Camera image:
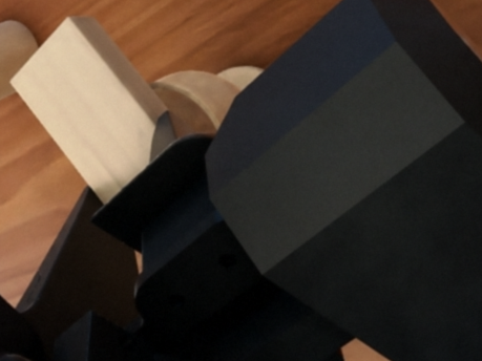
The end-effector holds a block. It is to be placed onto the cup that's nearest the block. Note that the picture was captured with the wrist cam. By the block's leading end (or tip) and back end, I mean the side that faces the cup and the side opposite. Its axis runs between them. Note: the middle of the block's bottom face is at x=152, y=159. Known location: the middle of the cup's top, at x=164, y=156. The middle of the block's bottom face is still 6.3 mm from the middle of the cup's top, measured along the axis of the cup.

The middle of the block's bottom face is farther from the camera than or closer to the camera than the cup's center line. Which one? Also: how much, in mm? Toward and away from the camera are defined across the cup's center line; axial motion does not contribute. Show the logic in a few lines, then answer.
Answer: Leading end at x=152, y=159, cup at x=164, y=156
Gap along the axis ≈ 6.3 mm
Pushed straight on, it lands at x=164, y=154
Its miss has a component of 0.7 px closer to the camera
Scale that way ≈ 2.57 px/mm
Offset = 0.7 / 2.57 = 0.3 mm
Final answer: Closer, 0.3 mm

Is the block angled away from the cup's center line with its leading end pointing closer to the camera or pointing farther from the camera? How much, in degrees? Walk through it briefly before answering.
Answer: If it were straight, the block would be seen about 38° from end-on
It's seen about 28° from end-on
Its back end leans 38 - 28 = 10° closer to the camera, so its leading end points farther from the camera
Final answer: Farther, 10 degrees

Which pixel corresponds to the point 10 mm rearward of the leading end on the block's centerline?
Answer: x=137, y=165

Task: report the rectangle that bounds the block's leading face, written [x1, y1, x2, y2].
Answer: [36, 15, 283, 304]

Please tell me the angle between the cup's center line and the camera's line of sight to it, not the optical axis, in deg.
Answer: 37 degrees

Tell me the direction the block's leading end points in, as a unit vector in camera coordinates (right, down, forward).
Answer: [0.40, -0.15, 0.90]

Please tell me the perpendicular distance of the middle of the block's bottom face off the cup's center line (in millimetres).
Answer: 0.7 mm

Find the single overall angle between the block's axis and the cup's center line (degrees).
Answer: 10 degrees
